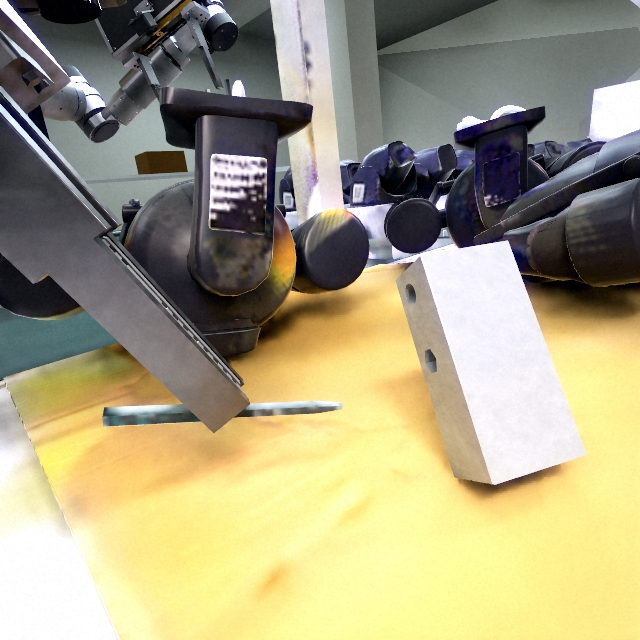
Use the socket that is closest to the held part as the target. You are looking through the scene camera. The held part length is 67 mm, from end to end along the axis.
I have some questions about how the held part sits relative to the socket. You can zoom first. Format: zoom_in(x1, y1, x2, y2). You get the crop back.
zoom_in(220, 250, 490, 520)
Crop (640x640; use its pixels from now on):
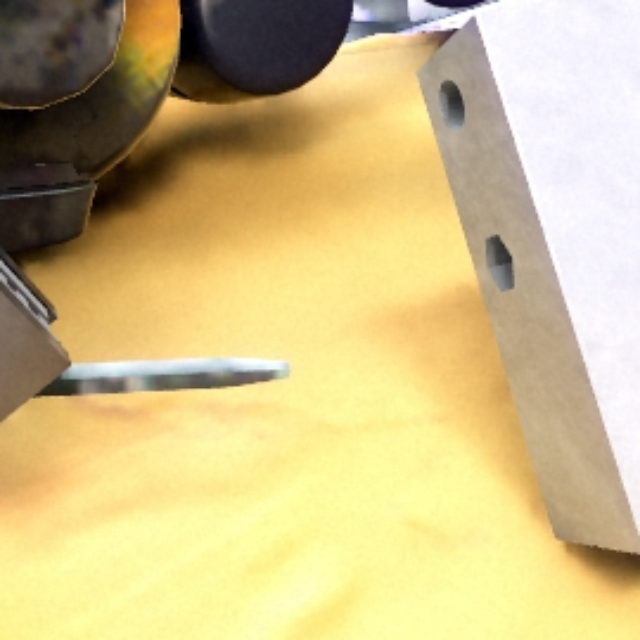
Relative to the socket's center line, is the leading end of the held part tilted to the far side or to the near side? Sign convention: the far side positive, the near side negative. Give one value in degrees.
5
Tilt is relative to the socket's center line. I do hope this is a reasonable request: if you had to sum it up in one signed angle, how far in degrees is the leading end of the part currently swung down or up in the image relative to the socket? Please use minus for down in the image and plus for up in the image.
-10°
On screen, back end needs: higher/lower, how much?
Lower, 10°
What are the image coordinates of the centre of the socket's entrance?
(499, 263)
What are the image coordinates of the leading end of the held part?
(288, 369)
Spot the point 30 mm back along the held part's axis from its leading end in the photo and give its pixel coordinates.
(57, 381)
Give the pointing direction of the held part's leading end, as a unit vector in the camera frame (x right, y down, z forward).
[0.96, 0.01, 0.28]
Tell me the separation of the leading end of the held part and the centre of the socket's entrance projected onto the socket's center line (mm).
32.7 mm
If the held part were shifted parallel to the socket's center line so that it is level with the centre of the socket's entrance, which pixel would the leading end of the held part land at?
(508, 315)
